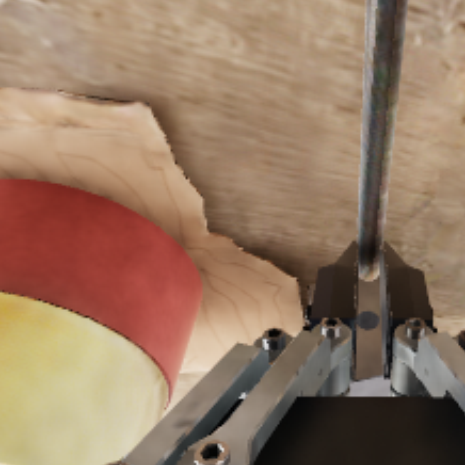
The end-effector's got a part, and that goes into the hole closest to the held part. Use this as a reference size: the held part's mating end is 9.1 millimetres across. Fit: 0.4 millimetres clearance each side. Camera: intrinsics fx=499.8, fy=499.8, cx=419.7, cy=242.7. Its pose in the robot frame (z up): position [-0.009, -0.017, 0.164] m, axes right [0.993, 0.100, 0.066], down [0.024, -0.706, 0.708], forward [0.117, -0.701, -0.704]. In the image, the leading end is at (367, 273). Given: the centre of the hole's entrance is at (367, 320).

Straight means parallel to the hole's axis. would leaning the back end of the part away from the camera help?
yes
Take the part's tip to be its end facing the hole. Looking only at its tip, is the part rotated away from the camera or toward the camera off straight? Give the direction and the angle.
Away from the camera, 7.6°
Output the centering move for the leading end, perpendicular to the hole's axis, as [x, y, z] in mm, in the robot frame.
[1.5, 0.0, 1.8]
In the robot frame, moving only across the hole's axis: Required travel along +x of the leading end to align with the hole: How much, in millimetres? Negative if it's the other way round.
1.5
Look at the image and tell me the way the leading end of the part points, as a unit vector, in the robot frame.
[-0.02, -0.99, -0.13]
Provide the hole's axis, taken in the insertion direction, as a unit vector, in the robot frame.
[-0.03, -1.00, 0.00]
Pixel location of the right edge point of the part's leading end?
(379, 273)
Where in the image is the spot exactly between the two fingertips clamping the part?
(369, 245)
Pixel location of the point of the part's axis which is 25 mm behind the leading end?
(370, 232)
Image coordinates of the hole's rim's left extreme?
(356, 319)
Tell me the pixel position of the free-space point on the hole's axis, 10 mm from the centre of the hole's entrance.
(369, 305)
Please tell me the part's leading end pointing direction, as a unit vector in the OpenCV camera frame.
[-0.12, 0.61, 0.79]
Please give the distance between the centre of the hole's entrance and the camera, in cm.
21.6 cm
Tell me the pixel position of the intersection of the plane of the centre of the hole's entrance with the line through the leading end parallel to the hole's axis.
(364, 316)
